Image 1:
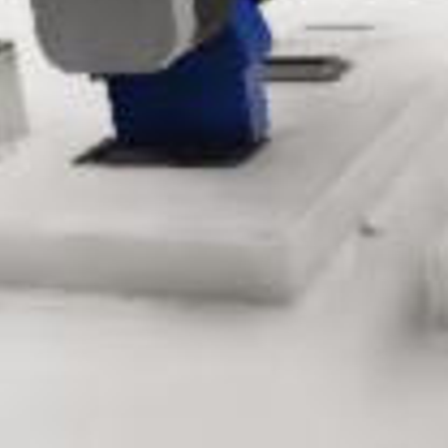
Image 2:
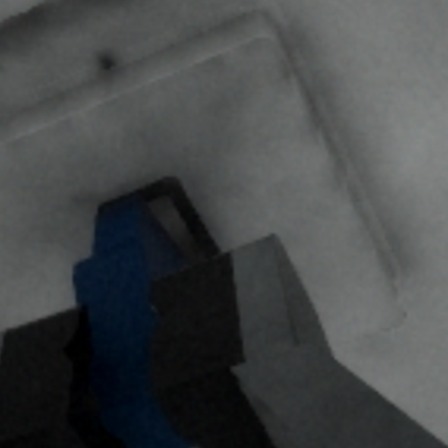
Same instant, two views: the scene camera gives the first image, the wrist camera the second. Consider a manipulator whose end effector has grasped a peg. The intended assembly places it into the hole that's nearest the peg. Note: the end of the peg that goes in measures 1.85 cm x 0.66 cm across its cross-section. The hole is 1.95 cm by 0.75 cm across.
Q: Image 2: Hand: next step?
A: Twist the peg 4° clockwise, as seen from its tail end. Move the peg 2.9 mm right and 1.6 mm farther from the camera. Then guide it straight in.

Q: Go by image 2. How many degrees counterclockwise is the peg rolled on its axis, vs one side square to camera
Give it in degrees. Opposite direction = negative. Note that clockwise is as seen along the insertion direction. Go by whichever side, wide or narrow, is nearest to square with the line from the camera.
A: 30

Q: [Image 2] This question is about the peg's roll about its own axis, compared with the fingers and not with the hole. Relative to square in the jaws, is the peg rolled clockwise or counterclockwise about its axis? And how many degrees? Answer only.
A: counterclockwise, 5°
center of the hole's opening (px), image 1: [168, 150]
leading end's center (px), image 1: [193, 139]
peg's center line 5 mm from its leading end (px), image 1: [187, 101]
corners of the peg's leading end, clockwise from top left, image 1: [117, 151], [138, 134], [270, 127], [253, 145]
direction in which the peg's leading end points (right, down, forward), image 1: [0.08, 0.88, 0.46]
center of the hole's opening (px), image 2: [174, 256]
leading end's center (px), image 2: [152, 250]
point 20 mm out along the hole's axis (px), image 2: [175, 379]
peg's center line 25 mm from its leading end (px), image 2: [154, 417]
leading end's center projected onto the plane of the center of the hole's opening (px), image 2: [152, 246]
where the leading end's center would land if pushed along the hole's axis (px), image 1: [194, 145]

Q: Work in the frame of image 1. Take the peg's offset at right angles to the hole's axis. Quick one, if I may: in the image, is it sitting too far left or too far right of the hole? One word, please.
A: right
